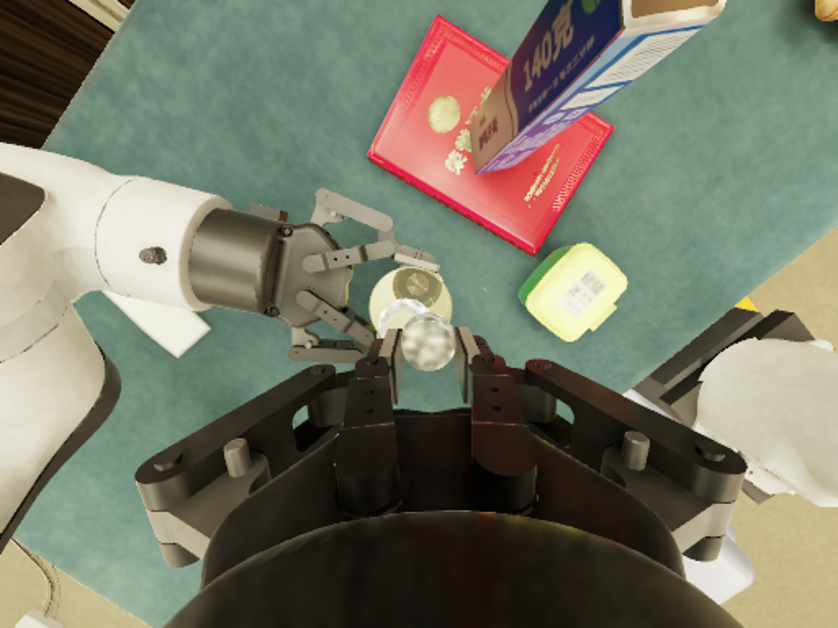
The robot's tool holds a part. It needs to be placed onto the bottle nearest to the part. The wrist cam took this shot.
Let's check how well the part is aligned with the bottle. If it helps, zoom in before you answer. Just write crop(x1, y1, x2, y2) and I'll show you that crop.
crop(340, 230, 510, 400)
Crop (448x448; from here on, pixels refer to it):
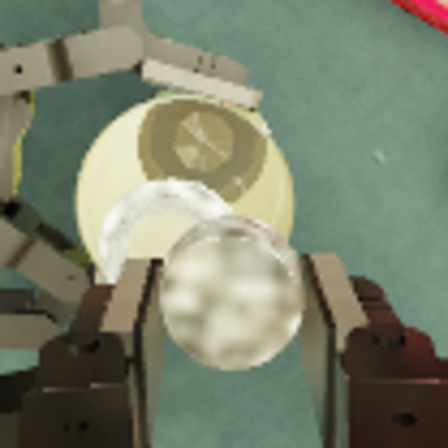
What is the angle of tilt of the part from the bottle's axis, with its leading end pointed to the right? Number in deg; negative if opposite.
0
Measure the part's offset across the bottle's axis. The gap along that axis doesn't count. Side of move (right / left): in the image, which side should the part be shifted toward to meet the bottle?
Left
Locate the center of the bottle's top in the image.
(167, 263)
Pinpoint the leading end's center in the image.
(231, 284)
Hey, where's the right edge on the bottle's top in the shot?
(227, 270)
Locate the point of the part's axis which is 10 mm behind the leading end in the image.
(231, 298)
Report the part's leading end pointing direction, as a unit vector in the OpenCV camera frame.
[0.02, -0.19, 0.98]
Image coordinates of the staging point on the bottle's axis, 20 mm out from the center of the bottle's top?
(160, 292)
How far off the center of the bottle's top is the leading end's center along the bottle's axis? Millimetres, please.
Can't tell exactly at this size: roughly 2 to 20 mm. A closer look would help.
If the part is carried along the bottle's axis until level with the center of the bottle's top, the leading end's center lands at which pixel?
(230, 271)
